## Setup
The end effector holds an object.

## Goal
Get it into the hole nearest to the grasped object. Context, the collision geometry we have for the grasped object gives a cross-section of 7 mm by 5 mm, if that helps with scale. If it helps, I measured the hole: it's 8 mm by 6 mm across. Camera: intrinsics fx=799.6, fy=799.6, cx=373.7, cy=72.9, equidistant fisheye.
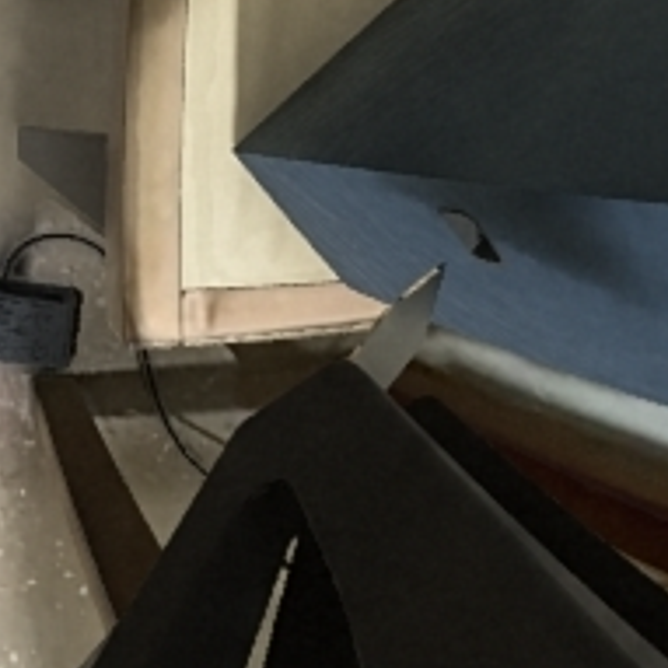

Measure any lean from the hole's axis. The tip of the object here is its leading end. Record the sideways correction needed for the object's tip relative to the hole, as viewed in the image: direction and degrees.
Right, 6.1°
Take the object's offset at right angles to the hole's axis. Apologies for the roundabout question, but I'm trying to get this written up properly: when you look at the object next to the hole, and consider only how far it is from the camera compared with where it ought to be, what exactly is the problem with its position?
It's too close to the camera
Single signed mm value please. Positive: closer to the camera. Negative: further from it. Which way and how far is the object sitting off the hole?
5.8
